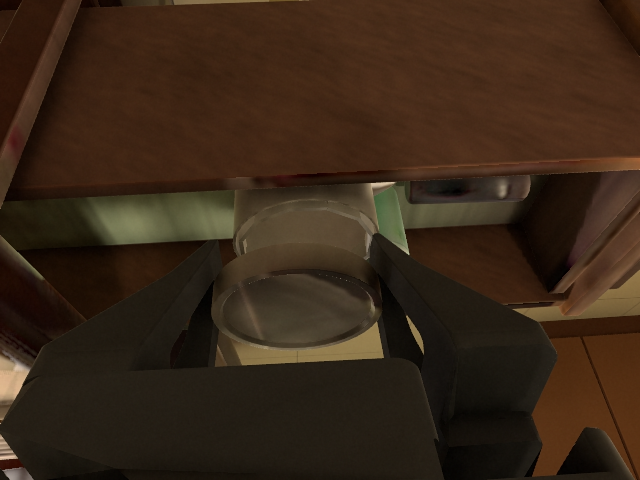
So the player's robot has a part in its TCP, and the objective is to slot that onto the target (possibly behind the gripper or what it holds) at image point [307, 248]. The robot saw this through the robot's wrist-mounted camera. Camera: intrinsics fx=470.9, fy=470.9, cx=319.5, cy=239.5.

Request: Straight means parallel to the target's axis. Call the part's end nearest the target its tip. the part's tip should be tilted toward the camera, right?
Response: yes

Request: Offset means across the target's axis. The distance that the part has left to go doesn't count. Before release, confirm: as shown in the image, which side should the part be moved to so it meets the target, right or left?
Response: Right

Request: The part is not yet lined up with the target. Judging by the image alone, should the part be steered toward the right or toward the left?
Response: Toward the right

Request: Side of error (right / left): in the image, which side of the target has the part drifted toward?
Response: Left
